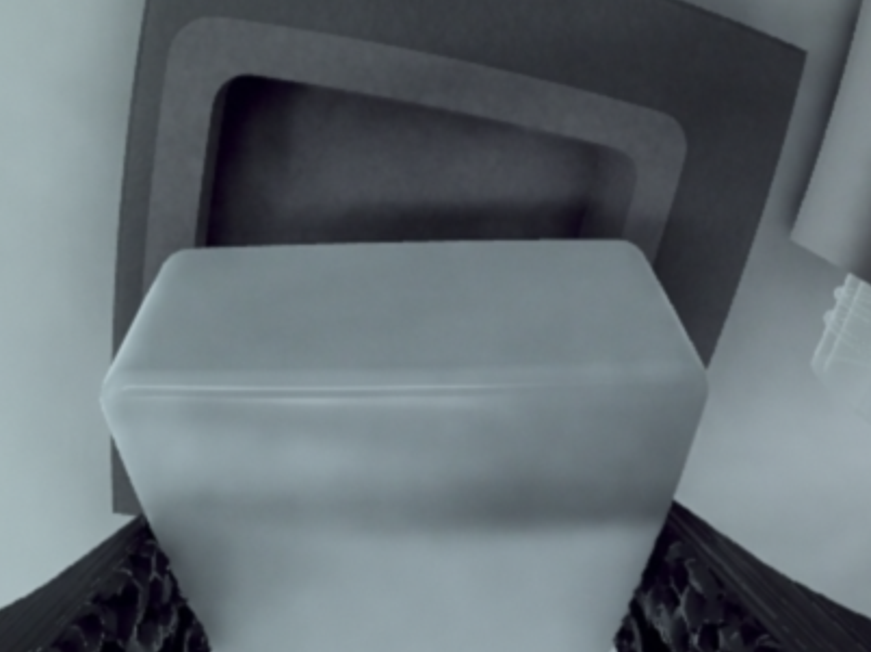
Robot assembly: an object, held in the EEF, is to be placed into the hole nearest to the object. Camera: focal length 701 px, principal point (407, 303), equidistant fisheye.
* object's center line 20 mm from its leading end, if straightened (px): (429, 519)
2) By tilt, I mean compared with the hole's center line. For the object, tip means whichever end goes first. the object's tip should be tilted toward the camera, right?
no
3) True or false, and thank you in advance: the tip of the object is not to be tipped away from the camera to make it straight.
False
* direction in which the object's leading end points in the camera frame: [-0.01, -0.56, 0.83]
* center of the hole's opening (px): (399, 316)
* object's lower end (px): (407, 427)
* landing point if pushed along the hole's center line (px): (399, 395)
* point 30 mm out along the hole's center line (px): (432, 430)
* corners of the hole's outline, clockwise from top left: (217, 69), (644, 155), (533, 497), (177, 461)
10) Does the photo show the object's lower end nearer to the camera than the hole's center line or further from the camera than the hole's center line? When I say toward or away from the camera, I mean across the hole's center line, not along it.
further
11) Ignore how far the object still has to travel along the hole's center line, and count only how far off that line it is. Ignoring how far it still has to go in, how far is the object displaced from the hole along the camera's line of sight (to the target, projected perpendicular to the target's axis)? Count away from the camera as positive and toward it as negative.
+12.8 mm
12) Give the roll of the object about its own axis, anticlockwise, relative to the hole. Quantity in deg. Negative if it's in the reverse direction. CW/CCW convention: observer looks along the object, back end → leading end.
14
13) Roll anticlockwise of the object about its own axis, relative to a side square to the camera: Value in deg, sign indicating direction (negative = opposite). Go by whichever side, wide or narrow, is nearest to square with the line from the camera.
1
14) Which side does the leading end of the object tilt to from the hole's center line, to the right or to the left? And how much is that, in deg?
right, 9°
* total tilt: 13°
